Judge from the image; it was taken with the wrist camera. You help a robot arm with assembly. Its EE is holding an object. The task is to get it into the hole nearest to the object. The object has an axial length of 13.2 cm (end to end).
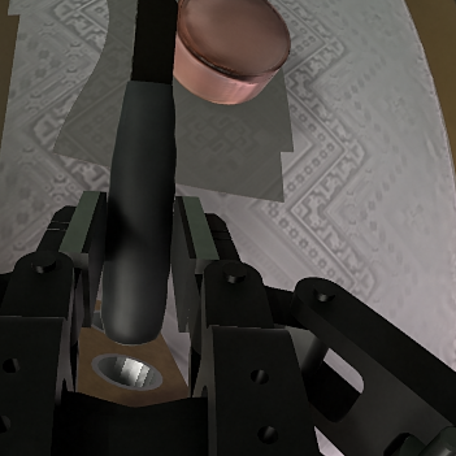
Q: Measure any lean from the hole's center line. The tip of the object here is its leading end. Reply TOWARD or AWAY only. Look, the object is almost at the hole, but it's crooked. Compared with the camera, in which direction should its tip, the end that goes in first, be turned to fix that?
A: TOWARD
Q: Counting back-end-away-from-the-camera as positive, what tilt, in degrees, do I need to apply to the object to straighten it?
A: 2 degrees
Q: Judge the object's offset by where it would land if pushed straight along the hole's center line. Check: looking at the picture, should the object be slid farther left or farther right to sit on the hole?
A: Farther right
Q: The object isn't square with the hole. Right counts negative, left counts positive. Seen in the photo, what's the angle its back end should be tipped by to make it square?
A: -13°
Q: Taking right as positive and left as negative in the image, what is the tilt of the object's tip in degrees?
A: 13°
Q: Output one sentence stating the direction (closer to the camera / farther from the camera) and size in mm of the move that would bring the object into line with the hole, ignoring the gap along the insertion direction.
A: Move it 2.6 mm farther from the camera.
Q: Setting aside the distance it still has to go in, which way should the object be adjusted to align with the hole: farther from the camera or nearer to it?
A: Farther
